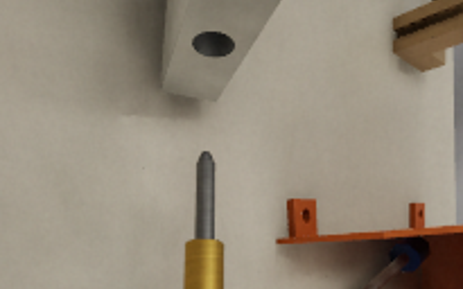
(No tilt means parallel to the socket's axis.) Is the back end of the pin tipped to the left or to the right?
right

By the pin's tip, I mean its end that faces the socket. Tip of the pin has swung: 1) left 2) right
1

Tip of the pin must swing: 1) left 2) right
2

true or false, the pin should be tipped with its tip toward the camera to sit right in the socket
true

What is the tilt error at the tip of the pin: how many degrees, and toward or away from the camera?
8° away from the camera
